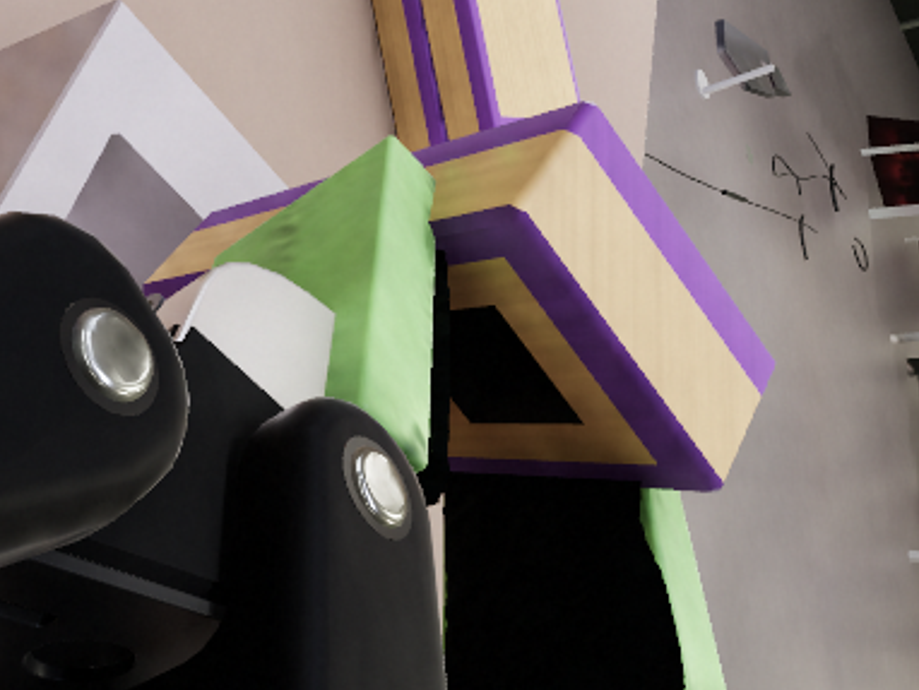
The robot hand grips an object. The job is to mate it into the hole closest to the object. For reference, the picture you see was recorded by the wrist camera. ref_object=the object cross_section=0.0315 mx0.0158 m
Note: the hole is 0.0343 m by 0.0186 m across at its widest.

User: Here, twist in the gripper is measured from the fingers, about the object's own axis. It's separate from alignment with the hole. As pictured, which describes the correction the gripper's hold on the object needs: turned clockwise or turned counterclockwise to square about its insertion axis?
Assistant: It needs to be turned counterclockwise.
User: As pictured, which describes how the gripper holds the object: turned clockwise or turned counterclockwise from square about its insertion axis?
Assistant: It's held turned clockwise from square.
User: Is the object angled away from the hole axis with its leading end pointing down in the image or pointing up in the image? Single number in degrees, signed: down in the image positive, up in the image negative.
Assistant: 0
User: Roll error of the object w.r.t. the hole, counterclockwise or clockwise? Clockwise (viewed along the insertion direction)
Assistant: Clockwise
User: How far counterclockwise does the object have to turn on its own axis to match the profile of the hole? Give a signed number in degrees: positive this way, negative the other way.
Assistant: 13
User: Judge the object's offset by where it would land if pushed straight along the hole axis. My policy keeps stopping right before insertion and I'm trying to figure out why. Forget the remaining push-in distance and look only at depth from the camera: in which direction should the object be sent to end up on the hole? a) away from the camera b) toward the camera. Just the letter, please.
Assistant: a
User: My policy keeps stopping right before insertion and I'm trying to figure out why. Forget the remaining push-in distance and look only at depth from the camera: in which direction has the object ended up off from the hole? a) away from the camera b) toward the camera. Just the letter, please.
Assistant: b
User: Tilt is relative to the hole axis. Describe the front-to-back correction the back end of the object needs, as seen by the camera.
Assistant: Leaning away from the camera
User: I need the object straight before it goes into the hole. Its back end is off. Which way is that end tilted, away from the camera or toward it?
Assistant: Toward the camera.
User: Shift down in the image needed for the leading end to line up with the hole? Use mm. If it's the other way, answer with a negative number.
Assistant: -13.0
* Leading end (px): (248, 338)
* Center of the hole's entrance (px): (167, 255)
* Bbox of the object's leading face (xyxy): [133, 208, 351, 471]
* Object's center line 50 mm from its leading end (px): (538, 307)
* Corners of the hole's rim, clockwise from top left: (114, 127), (257, 274), (218, 378), (58, 231)
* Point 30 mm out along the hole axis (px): (337, 218)
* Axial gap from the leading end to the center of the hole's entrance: 13.8 mm
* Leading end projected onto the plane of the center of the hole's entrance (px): (173, 349)
